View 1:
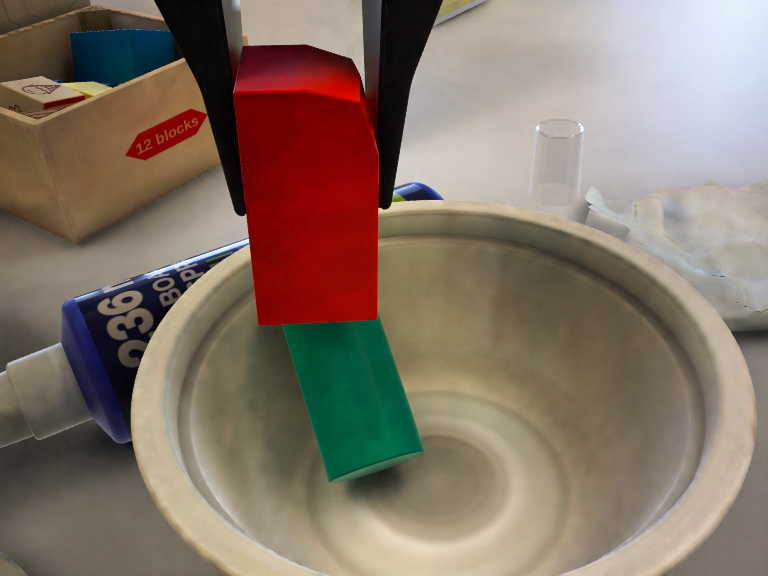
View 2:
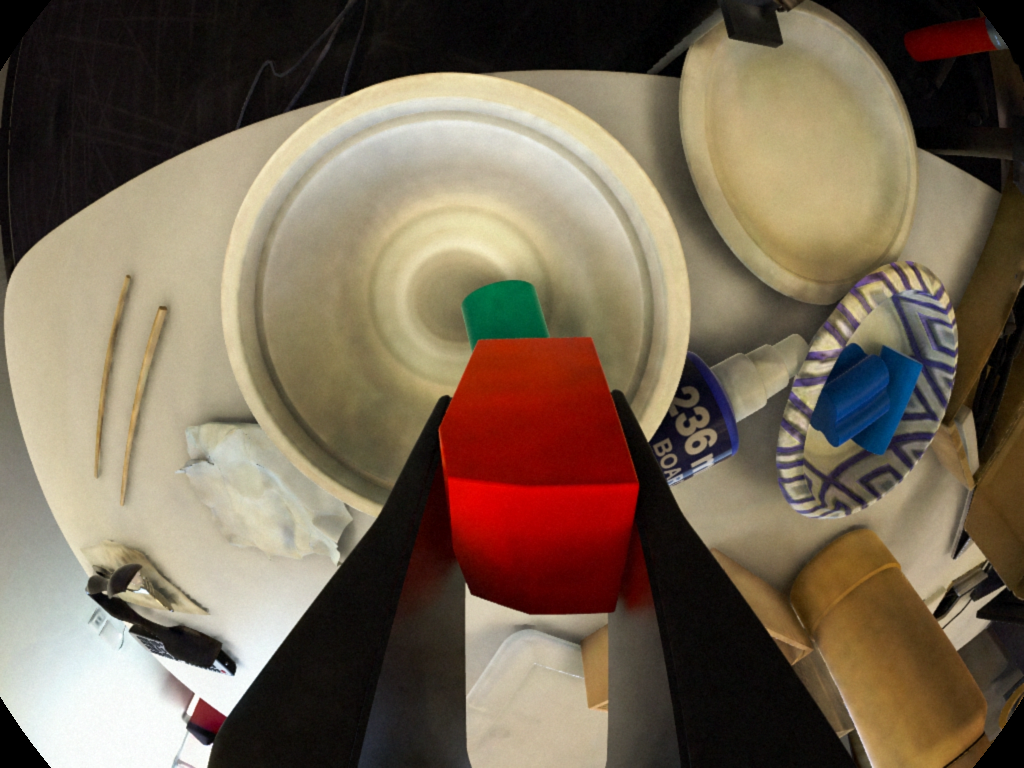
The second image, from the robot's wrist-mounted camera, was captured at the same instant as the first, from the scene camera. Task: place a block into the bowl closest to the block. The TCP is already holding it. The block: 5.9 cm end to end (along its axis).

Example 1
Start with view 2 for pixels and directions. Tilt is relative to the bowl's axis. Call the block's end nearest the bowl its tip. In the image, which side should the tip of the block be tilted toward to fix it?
Left
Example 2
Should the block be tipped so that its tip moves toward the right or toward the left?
Its tip should move toward the left.
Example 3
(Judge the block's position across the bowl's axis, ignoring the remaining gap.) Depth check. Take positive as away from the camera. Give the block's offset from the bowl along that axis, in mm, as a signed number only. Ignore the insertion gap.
+2.3
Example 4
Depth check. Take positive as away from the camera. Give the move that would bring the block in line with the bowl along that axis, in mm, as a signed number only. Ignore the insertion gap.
-2.3
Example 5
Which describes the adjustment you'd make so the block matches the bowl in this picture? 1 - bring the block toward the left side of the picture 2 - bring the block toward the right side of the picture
1
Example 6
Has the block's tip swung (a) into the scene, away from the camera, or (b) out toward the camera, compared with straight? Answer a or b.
b
